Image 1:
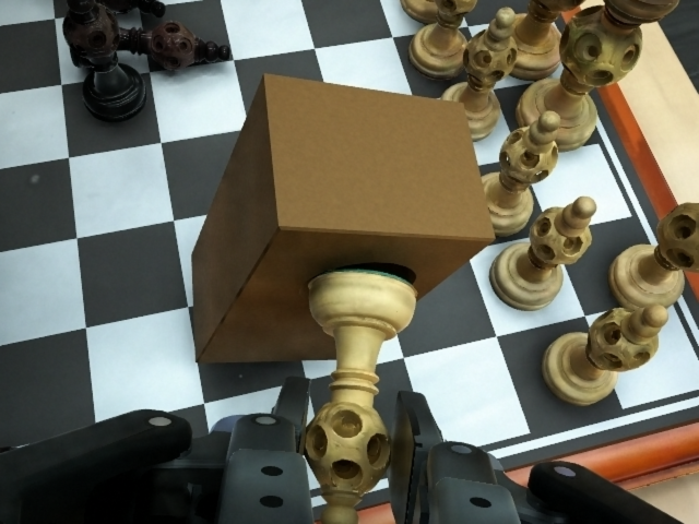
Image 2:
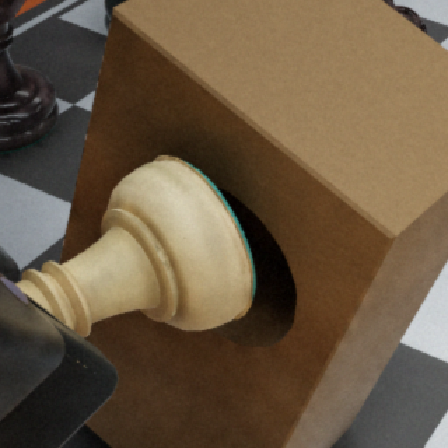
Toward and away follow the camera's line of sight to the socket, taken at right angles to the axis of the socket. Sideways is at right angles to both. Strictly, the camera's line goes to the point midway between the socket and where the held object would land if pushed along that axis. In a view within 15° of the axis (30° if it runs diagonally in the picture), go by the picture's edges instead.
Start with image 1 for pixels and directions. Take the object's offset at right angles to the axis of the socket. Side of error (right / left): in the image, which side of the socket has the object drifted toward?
Right
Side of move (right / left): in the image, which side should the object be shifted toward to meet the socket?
Left
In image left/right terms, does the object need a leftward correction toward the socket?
Yes
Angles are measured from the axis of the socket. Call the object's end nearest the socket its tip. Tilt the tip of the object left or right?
Left
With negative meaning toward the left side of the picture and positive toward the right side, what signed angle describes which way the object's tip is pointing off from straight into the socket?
+12.5°
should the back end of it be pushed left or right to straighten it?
right
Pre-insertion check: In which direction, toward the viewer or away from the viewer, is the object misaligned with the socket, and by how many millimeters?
Toward the viewer, 8.7 mm
